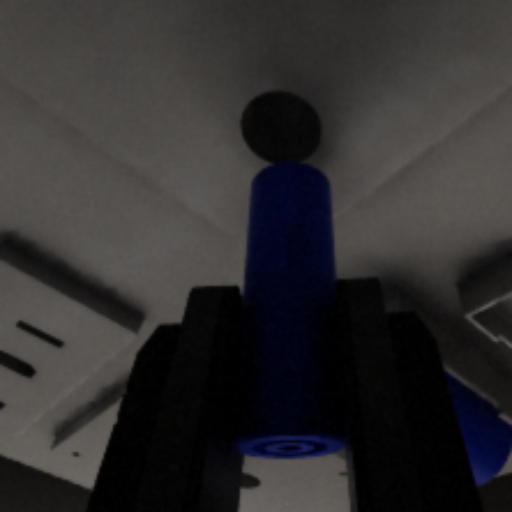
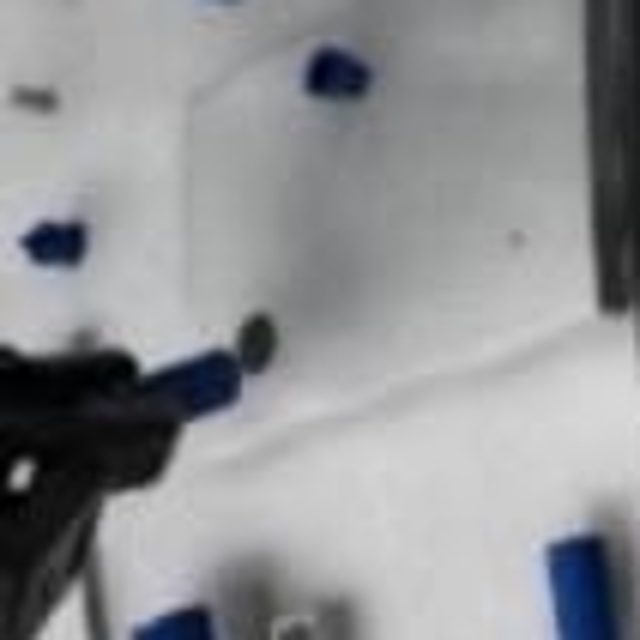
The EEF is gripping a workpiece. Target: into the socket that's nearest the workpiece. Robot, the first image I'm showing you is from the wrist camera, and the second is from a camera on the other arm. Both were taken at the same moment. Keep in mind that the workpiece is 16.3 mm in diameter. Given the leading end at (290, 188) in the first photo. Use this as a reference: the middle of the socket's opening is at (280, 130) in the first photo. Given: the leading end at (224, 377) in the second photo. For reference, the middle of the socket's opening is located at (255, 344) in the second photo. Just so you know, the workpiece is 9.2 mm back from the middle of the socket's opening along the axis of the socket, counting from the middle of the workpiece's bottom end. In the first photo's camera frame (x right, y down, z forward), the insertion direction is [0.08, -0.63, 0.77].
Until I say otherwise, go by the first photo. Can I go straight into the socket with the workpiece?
No. Tilt the workpiece's tail end 9° to the left and 12° nearer to the camera, pivoting on its leading end. Move the workpiece 5 mm to the left and 7 mm nearer to the camera. Then slide it straight in.
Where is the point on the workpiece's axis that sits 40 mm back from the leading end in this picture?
(290, 386)
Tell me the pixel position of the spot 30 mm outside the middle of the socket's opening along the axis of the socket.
(254, 219)
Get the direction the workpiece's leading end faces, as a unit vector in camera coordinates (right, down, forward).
[-0.03, -0.80, 0.60]
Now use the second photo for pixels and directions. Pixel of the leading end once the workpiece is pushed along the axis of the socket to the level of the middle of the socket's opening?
(248, 377)
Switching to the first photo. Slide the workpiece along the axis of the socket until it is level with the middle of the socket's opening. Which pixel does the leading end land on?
(296, 164)
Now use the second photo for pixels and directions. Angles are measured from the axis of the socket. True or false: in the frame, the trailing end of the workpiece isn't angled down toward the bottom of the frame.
False
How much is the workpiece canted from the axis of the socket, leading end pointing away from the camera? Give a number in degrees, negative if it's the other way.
-2
